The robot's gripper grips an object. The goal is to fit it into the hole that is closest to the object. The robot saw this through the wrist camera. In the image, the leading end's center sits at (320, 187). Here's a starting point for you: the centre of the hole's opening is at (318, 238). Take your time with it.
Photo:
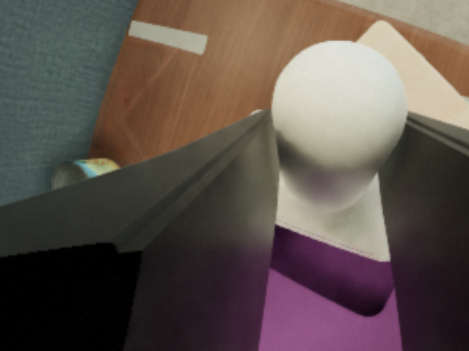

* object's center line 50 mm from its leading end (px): (343, 90)
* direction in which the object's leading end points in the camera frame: [0.04, 0.50, 0.87]
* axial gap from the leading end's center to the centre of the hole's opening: 13.8 mm
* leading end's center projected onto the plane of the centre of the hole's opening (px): (327, 206)
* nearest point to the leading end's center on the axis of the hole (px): (311, 224)
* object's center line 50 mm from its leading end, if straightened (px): (273, 54)

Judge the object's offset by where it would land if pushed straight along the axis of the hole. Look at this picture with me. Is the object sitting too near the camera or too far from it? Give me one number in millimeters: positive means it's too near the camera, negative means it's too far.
-8.1 mm

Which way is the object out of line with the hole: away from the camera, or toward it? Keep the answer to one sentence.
It is out of line away from the camera.

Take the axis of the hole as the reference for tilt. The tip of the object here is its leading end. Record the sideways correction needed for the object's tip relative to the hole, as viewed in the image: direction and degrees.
Right, 7°

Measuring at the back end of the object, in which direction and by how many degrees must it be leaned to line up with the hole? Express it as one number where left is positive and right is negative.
+7°

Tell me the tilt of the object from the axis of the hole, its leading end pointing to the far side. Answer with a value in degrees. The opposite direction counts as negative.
12

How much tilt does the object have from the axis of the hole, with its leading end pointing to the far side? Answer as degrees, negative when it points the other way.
12

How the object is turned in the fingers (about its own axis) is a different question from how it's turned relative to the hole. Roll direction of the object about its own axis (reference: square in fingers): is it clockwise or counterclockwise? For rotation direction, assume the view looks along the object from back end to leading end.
clockwise

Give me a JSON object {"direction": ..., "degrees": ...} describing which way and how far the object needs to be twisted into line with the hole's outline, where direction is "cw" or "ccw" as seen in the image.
{"direction": "cw", "degrees": 8}

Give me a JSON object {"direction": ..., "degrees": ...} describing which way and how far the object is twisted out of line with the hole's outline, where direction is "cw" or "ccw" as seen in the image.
{"direction": "ccw", "degrees": 8}

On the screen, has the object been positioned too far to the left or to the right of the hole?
It has been positioned too far to the right.

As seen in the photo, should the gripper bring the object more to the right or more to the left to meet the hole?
It should bring it more to the left.
